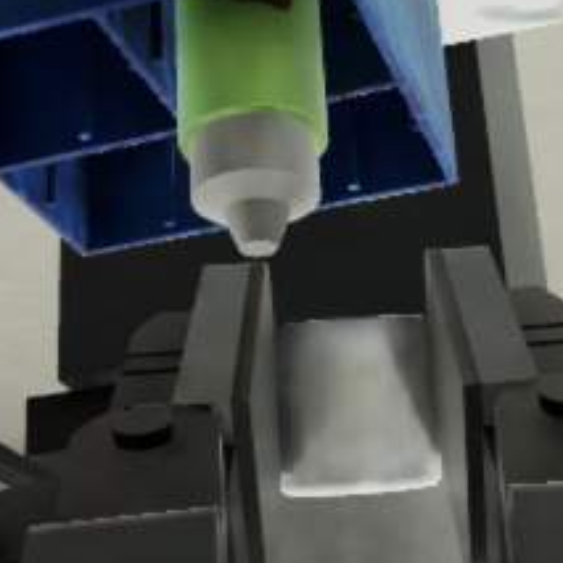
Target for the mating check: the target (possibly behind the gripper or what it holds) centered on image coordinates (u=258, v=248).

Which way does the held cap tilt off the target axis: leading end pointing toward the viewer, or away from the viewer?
toward
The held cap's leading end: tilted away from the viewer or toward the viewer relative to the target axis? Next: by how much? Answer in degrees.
18° toward
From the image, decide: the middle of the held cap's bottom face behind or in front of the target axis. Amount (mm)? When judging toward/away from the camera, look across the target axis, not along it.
2.4 mm in front
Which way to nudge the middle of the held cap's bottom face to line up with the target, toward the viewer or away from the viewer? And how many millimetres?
2.4 mm away
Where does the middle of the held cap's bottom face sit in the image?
[349, 322]
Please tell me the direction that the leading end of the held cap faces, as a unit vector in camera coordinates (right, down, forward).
[-0.07, -0.99, 0.12]
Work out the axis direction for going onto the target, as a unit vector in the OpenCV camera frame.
[-0.08, -0.90, 0.43]
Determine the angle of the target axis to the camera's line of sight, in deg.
65
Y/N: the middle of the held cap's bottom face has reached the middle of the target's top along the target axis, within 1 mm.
no
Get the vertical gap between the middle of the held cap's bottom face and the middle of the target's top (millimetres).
10.9
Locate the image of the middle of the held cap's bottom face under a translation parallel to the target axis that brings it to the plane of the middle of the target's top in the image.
[342, 234]
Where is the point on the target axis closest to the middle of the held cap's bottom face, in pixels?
[262, 336]
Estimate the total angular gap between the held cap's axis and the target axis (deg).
18
